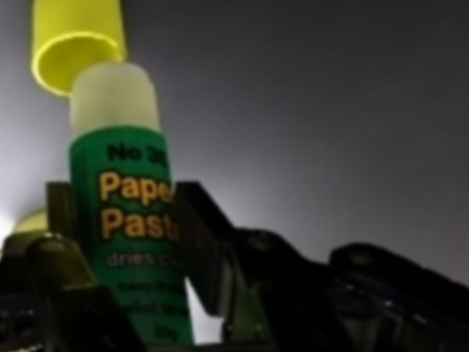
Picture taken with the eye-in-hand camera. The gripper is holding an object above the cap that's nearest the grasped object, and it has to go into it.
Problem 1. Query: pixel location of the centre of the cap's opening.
(79, 66)
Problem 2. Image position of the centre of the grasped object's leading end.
(110, 82)
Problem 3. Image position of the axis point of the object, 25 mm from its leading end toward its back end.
(117, 150)
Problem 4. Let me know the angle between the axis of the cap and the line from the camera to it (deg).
48
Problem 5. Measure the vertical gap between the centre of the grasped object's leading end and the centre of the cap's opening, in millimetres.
3.2
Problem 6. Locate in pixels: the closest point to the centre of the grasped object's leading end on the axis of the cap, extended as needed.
(80, 74)
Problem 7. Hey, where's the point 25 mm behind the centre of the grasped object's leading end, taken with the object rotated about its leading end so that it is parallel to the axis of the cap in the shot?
(116, 145)
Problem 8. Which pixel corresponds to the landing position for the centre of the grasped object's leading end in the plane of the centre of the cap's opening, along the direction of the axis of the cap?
(109, 75)
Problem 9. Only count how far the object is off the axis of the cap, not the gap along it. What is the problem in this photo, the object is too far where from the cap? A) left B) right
B
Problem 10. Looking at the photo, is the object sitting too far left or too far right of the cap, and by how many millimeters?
Too far right, 9.5 mm
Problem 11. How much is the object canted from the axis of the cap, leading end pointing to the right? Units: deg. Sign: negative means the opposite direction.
0
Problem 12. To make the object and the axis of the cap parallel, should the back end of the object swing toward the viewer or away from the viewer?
Toward
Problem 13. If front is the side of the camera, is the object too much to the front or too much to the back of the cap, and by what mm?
Too much to the back, 5.6 mm.
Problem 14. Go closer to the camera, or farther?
Closer.
